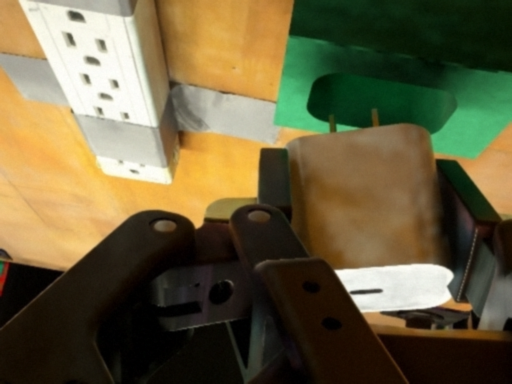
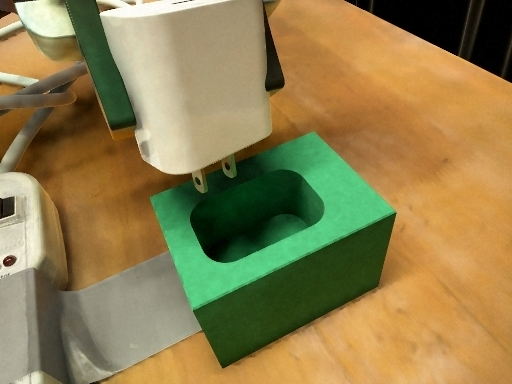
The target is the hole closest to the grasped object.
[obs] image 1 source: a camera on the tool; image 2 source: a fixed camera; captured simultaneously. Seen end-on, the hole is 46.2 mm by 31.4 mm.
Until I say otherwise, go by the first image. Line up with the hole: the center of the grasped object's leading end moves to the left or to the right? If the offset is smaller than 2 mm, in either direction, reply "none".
Right
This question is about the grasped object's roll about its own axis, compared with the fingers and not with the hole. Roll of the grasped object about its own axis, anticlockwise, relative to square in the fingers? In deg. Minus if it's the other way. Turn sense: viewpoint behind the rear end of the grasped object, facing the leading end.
17
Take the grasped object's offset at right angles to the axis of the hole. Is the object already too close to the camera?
Yes
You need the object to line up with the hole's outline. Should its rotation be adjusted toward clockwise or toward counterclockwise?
It should be adjusted toward clockwise.
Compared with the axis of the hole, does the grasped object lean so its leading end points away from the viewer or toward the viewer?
Away
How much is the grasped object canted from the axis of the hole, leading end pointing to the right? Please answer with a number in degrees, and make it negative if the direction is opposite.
-8
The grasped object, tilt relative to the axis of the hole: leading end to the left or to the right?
Left
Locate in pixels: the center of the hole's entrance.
[378, 107]
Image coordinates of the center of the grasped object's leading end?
[353, 115]
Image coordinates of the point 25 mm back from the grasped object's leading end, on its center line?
[358, 183]
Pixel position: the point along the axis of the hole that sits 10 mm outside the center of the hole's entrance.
[376, 134]
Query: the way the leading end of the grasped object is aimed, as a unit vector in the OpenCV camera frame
[0.03, -0.84, 0.55]
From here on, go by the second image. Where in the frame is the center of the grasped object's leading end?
[216, 183]
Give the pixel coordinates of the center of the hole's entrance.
[256, 211]
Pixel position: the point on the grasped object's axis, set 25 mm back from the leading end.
[204, 116]
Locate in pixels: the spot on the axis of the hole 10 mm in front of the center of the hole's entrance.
[253, 192]
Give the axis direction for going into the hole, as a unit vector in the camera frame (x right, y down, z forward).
[0.11, 0.68, 0.72]
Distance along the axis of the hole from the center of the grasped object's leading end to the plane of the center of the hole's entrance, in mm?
11 mm
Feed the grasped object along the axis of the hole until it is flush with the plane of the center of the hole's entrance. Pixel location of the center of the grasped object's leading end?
[221, 203]
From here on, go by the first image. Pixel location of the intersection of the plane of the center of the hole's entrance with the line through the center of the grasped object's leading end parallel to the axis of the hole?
[356, 85]
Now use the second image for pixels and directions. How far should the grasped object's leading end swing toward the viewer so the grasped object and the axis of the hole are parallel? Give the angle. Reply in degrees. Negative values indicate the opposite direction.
-13
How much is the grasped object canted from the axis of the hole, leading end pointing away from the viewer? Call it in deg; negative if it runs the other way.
-13
